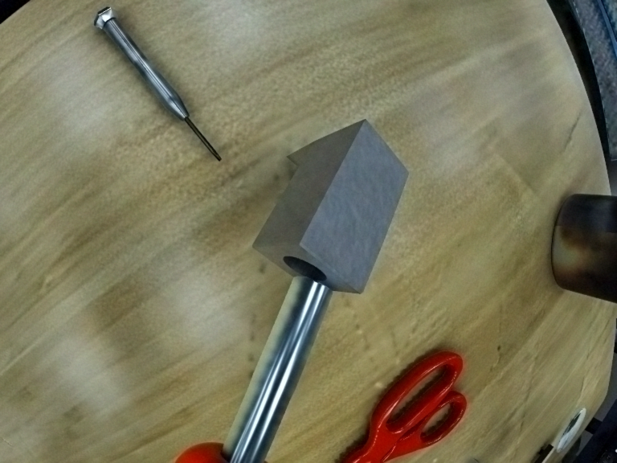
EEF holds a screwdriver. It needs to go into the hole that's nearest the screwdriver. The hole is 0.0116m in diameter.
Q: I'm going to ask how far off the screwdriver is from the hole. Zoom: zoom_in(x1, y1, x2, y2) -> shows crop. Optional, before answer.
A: zoom_in(210, 230, 410, 430)
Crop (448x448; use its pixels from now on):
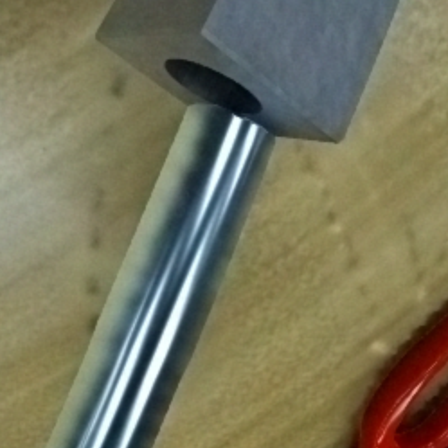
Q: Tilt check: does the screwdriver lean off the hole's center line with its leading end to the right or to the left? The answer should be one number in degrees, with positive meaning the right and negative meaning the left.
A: -4.1
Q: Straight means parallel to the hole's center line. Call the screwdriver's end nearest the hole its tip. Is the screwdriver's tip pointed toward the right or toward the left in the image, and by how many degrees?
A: Toward the left, 4.1°
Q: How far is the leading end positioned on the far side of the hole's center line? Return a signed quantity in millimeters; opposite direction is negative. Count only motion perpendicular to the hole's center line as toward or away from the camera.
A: 6
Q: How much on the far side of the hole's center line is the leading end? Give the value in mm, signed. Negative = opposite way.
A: 6
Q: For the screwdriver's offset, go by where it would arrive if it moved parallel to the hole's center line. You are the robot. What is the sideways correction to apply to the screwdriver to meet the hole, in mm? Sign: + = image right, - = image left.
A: -4 mm
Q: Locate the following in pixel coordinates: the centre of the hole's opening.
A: (212, 87)
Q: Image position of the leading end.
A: (233, 122)
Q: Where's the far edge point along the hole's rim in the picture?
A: (207, 100)
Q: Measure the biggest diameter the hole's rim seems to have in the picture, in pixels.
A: 108
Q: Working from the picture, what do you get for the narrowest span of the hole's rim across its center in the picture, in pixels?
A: 31
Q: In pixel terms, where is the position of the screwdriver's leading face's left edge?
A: (189, 104)
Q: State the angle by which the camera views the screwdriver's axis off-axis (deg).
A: 76.4
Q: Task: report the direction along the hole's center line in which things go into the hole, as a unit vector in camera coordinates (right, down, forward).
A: [0.43, -0.82, 0.39]
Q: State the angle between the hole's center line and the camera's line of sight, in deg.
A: 73.6
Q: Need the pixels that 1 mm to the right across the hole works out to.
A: 9.4
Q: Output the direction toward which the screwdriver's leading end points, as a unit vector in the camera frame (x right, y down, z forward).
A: [0.37, -0.85, 0.38]
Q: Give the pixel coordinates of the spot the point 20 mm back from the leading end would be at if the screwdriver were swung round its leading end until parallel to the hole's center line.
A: (154, 280)
